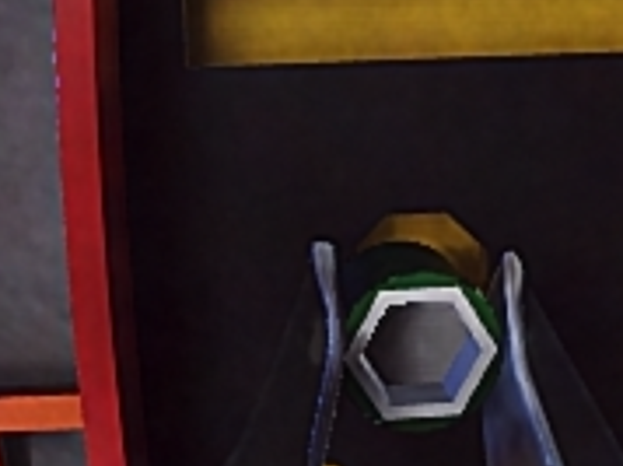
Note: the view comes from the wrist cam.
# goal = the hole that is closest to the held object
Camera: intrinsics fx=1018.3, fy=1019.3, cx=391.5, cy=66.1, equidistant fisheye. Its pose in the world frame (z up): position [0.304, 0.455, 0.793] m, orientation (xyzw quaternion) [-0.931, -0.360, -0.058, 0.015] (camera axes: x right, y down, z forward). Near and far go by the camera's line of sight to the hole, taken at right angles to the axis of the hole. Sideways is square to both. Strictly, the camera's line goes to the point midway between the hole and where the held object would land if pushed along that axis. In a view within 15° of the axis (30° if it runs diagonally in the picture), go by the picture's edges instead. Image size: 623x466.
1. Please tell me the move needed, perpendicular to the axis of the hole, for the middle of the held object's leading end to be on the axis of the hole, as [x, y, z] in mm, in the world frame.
[3.9, 3.8, 0.0]
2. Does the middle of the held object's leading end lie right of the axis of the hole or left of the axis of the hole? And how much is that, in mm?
Left, 5 mm
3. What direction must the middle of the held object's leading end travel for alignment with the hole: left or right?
Right
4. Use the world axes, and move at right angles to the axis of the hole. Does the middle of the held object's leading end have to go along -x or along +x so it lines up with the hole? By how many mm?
+x, 4 mm
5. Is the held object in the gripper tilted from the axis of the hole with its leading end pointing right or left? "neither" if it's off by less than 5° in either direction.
neither
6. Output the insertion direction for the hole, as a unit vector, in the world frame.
[0.00, 0.00, -1.00]
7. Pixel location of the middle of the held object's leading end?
(397, 311)
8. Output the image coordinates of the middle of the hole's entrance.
(417, 284)
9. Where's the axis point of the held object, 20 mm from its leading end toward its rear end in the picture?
(416, 346)
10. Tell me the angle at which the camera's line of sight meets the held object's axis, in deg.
15°
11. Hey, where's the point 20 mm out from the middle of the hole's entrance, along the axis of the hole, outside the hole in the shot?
(436, 314)
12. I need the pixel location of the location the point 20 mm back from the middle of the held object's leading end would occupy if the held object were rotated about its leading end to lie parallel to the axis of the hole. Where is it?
(416, 348)
